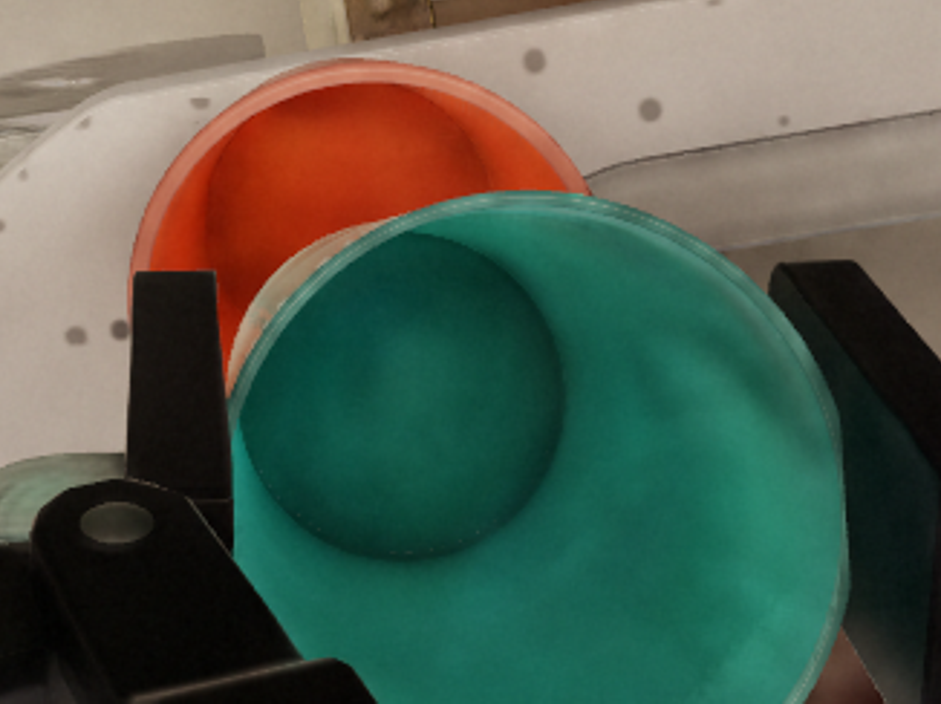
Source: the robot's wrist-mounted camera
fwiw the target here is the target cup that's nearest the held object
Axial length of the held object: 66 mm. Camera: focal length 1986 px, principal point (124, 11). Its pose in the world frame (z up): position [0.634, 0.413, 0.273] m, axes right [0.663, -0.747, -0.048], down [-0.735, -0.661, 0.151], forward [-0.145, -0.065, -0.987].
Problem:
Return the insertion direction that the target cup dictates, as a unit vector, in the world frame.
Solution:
[0.00, 0.00, -1.00]
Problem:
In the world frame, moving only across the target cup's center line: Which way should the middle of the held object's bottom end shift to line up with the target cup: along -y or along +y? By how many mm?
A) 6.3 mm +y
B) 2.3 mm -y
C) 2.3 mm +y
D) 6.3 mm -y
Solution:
C
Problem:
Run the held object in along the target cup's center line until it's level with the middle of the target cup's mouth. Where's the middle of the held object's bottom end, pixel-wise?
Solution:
(379, 323)
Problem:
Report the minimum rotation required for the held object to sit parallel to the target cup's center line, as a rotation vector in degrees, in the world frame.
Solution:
[5, -11, 0]
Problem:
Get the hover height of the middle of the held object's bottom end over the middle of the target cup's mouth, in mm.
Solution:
24.4 mm
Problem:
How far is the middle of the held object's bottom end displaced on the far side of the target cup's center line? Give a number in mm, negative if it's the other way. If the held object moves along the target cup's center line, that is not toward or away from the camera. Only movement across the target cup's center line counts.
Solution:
2.5
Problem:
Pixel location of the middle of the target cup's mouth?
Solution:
(371, 304)
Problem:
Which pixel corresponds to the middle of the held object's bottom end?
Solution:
(397, 392)
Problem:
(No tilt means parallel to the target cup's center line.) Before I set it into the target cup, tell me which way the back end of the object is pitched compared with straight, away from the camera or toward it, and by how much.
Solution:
Toward the camera by 11°
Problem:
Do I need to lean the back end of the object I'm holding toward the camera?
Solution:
No.
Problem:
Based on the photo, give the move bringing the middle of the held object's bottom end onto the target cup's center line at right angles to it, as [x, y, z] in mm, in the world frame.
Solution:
[1.1, 2.3, 0.0]
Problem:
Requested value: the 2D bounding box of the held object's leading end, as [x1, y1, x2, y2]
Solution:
[226, 220, 567, 565]
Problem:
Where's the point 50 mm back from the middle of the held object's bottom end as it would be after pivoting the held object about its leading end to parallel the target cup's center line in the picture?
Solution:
(450, 598)
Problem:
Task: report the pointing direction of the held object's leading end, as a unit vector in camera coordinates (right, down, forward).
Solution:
[-0.02, 0.05, 1.00]
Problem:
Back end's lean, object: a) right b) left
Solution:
a
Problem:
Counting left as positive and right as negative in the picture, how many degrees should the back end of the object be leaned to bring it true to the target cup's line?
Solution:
7°
